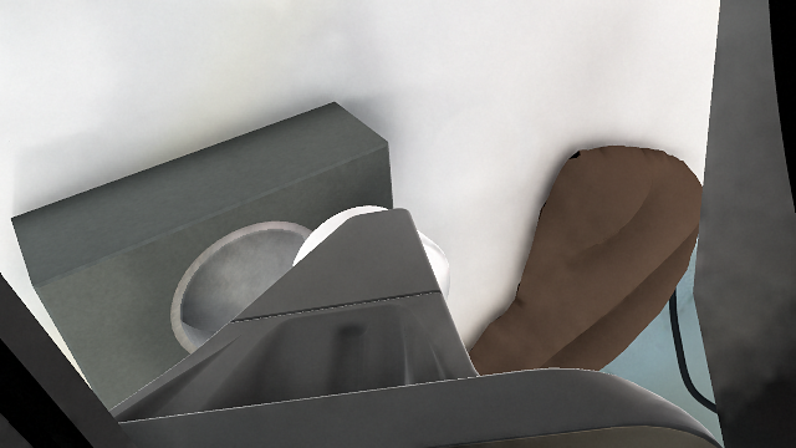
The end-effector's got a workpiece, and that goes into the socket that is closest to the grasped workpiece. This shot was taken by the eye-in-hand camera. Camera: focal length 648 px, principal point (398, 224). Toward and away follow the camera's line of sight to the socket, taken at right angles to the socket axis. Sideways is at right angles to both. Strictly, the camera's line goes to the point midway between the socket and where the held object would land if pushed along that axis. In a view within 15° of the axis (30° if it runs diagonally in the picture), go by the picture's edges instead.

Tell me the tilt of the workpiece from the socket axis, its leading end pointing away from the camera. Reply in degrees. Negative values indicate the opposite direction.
5.2
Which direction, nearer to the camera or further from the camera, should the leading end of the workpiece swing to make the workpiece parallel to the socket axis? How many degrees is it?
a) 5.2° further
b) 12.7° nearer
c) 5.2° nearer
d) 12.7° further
c
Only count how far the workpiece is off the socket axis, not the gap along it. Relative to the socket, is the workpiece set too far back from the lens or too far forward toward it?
Too far forward toward the lens, 4.4 mm.
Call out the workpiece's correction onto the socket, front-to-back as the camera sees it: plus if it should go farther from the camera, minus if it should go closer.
+4.4 mm
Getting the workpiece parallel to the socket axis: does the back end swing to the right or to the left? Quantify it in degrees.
Right, 1.2°
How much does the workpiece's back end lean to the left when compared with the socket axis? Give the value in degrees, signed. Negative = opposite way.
1.2
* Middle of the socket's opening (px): (256, 295)
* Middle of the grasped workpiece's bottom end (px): (351, 264)
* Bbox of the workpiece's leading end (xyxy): [288, 203, 409, 321]
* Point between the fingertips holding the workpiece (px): (391, 276)
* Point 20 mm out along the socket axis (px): (298, 353)
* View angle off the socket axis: 44.6°
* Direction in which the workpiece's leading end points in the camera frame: [-0.51, -0.45, 0.73]
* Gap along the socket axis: 15.0 mm
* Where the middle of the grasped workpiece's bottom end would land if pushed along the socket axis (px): (316, 227)
